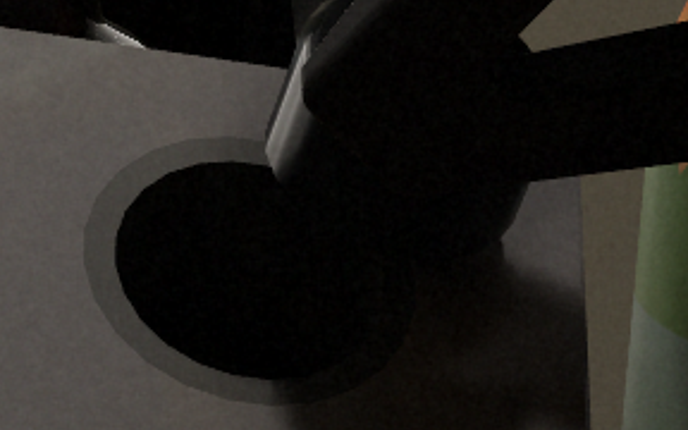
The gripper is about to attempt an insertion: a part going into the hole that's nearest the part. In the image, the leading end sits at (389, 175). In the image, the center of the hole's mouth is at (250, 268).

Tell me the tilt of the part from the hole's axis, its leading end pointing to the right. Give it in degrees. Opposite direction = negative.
-1
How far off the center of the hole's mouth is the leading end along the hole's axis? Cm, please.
0.47 cm
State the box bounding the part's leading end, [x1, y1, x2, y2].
[261, 85, 515, 268]
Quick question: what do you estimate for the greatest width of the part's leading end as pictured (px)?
265 px
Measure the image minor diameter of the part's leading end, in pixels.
167 px
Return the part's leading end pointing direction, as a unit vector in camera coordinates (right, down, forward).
[-0.31, 0.69, 0.66]
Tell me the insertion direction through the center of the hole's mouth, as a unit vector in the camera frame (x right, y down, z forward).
[-0.26, 0.59, 0.77]
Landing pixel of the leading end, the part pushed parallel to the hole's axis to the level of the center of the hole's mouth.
(376, 210)
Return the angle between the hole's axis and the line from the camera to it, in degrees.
40°
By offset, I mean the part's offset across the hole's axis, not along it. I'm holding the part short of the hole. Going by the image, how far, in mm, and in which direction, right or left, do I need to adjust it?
8.2 mm, left
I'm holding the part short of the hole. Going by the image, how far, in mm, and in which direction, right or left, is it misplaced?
8.2 mm, right
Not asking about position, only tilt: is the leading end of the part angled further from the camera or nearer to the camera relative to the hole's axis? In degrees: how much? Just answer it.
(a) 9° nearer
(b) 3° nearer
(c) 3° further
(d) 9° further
a
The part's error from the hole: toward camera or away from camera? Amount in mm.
Away from camera, 10.7 mm.
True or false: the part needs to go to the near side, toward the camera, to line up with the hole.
True
